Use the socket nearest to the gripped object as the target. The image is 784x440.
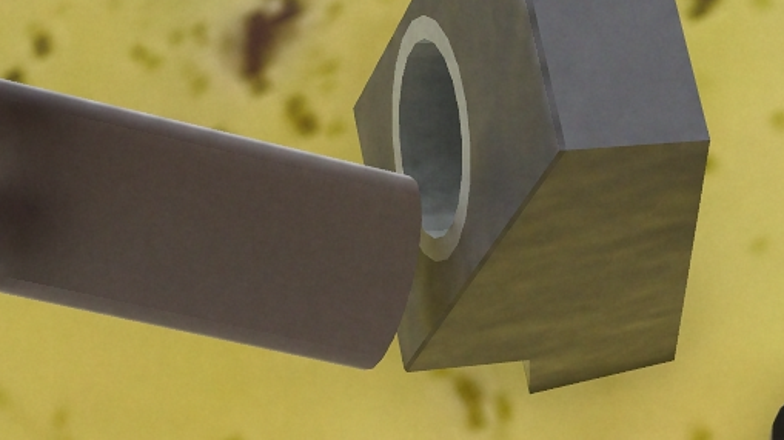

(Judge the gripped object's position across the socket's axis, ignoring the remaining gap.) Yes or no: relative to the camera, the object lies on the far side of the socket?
No
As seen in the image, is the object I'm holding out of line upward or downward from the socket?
downward
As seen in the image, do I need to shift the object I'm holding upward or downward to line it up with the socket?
upward
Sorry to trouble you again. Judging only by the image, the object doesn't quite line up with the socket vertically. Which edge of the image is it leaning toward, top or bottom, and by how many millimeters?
Bottom, 19.8 mm
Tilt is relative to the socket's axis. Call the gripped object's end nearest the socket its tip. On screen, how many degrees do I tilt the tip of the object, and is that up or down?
17°, up
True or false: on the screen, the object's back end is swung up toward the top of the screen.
True
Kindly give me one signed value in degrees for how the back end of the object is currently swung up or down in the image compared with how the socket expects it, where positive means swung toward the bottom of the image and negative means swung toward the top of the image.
-17°
